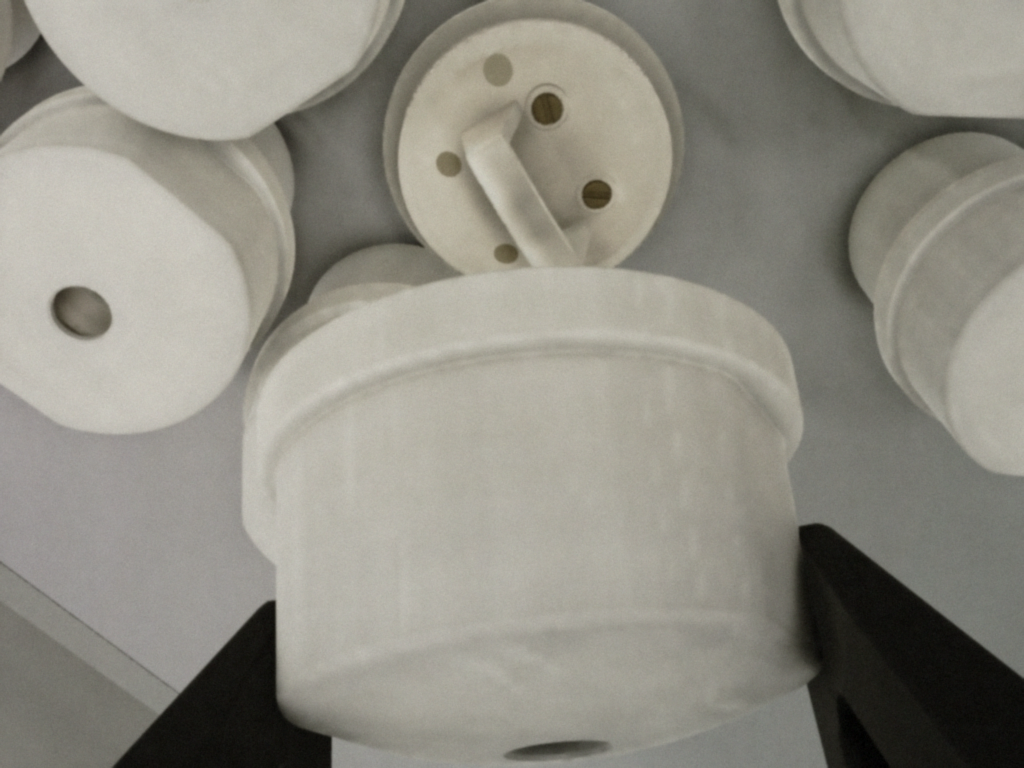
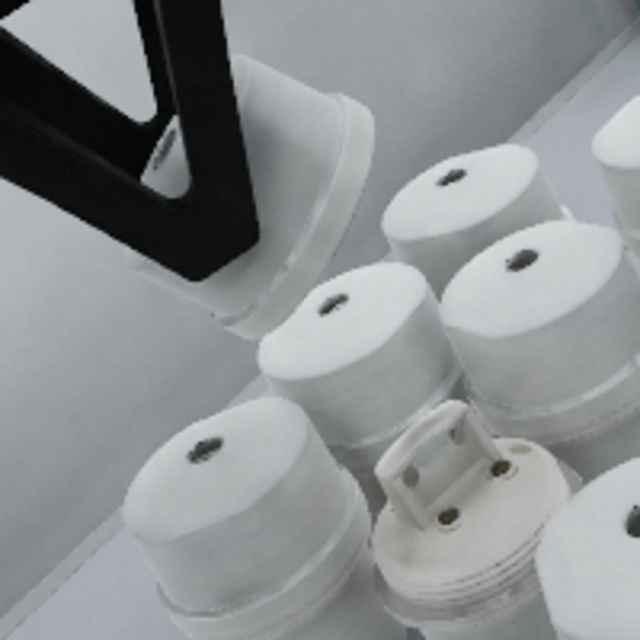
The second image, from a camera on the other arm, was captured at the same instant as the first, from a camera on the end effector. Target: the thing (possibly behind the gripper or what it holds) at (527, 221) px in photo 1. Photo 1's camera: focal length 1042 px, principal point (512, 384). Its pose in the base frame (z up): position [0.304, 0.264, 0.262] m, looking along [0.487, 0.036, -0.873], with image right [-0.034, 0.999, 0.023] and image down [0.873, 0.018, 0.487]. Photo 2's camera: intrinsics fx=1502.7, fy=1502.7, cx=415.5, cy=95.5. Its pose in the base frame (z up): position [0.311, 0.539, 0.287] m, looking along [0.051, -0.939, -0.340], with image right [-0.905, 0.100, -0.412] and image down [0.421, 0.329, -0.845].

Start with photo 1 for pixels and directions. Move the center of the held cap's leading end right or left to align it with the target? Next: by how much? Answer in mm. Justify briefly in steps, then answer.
Leading end at (526, 414), target at (527, 221)
Gap along the axis ≈ 52.1 mm
Pushed straight on, it lands at (513, 223)
Its miss has a component of 14.6 px left
Scale that way ≈ 7.13 px/mm
Offset = 14.6 / 7.13 = 2.0 mm
Answer: Right, 2.0 mm
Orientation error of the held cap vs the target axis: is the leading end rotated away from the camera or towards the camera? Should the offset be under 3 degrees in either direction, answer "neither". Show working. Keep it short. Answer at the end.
If it were straight, the held cap would be seen about 31° from end-on
It's seen about 64° from end-on
Its rear end leans 64 - 31 = 33° away from the camera, so its leading end points towards the camera
Answer: Towards
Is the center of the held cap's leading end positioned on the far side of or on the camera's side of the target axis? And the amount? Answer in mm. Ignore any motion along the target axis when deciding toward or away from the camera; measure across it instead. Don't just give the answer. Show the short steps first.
Photo 1: leading end at (526, 414), target at (527, 221)
Photo 2: leading end at (304, 220), target at (417, 430)
Let g be the gap along the axis, d the offset away from photo 1's camera, and s the offset to the right in photo 1
s ≈ -2.1 mm
In photo 1 it looks 18.3 mm out along the axis: 0.35 g + 0.94 d + 0.02 s = 18.3
In photo 2 it looks 45.7 mm out along the axis: 0.86 g + 0.02 d - 0.52 s = 45.7
Solving: g = 51.9 mm, d = 0.2 mm
Answer: Far side, 0.2 mm
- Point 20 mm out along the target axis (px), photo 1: (533, 277)
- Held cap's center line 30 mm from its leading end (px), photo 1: (557, 736)
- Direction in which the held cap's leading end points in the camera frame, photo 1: [-0.08, -0.88, 0.47]
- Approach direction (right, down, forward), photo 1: [-0.02, -0.49, 0.87]
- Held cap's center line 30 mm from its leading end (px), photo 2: (169, 151)
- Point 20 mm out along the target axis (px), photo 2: (376, 354)
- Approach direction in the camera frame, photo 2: [0.41, 0.85, 0.34]
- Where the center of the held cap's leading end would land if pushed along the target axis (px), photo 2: (414, 426)
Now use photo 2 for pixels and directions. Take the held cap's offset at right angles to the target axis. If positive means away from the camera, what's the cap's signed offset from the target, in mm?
+2.1 mm
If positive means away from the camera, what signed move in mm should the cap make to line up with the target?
-2.1 mm
